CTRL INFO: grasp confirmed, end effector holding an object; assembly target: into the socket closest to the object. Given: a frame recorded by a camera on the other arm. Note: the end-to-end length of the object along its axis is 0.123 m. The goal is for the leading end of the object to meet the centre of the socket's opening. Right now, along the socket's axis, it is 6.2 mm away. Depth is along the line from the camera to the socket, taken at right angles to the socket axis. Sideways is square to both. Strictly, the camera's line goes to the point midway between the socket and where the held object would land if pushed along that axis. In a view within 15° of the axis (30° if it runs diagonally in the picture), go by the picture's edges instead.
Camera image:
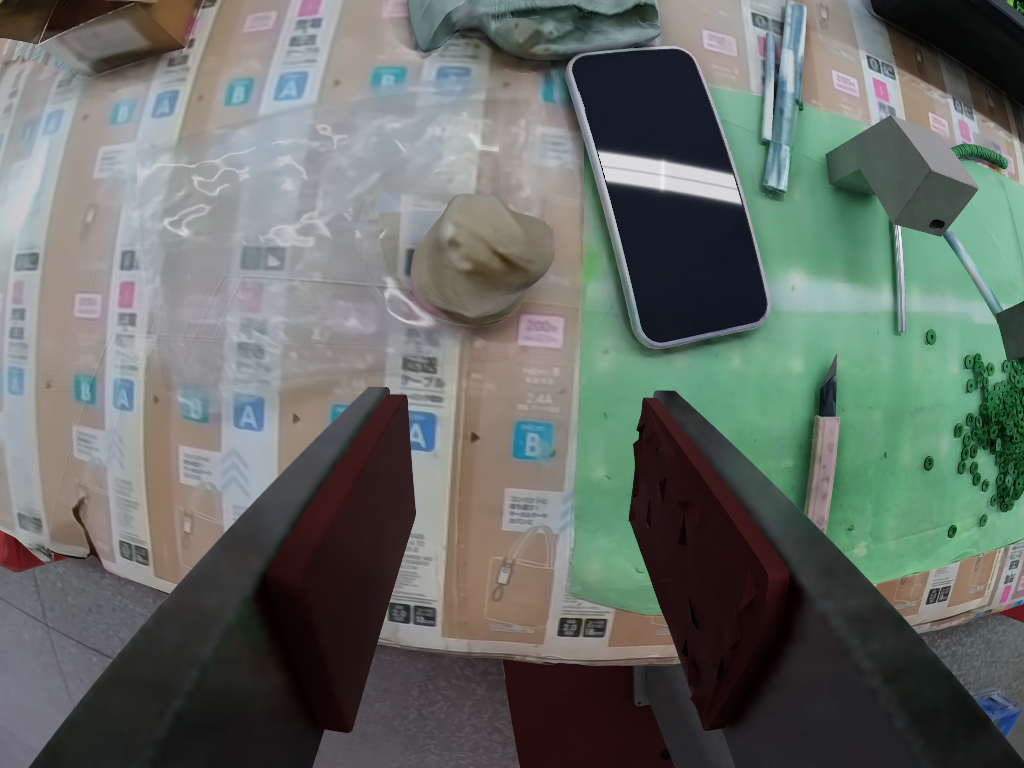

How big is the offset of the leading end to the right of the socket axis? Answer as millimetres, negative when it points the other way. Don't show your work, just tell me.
2.8

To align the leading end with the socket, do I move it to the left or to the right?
Left

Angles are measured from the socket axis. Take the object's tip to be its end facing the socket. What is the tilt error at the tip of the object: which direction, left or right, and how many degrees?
Left, 6°

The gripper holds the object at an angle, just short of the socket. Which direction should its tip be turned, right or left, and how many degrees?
Right, 6 degrees
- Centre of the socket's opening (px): (937,224)
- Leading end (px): (947,233)
